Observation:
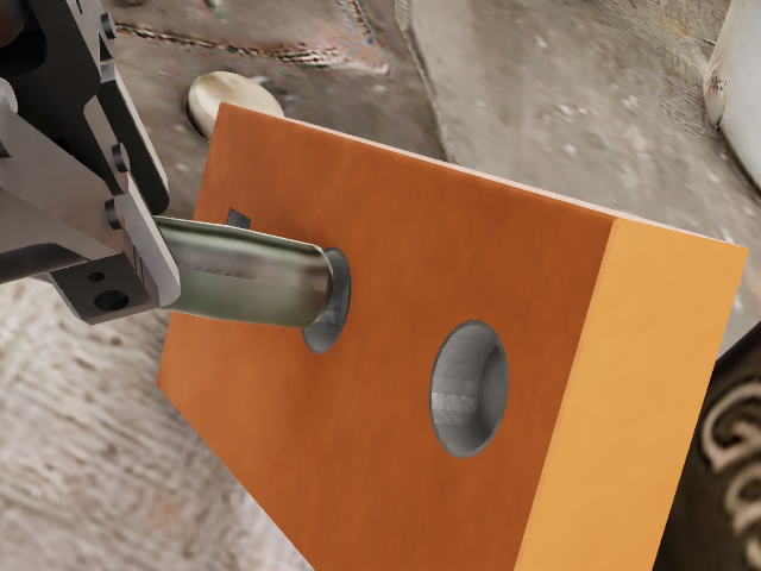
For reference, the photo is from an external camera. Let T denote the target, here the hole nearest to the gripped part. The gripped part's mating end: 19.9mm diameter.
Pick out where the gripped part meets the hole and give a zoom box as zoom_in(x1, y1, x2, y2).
zoom_in(160, 170, 410, 420)
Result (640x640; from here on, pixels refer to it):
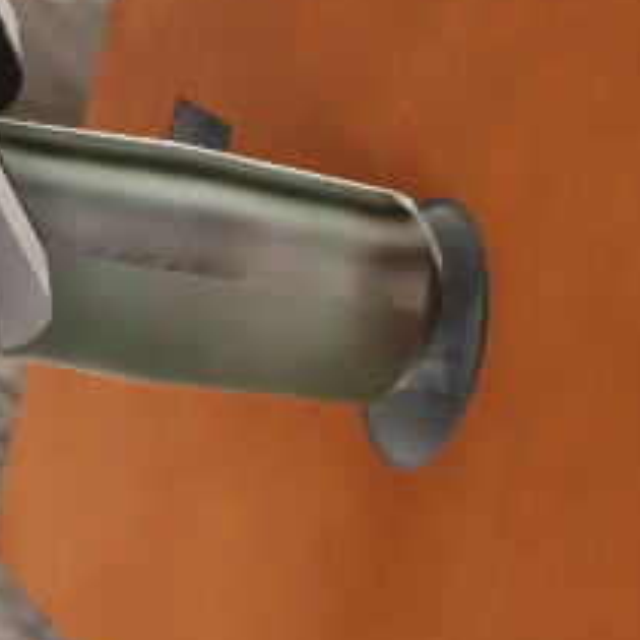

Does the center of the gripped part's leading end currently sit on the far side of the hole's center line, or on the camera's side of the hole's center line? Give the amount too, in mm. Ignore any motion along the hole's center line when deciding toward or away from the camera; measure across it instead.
camera's side, 1.9 mm
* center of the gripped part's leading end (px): (408, 304)
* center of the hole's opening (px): (420, 333)
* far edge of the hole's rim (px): (366, 323)
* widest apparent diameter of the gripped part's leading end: 185 px
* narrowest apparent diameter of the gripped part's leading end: 78 px
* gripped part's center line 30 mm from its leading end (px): (93, 253)
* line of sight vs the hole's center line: 63 degrees
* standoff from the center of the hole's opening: 2.7 mm
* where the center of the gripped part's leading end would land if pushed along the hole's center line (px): (434, 308)
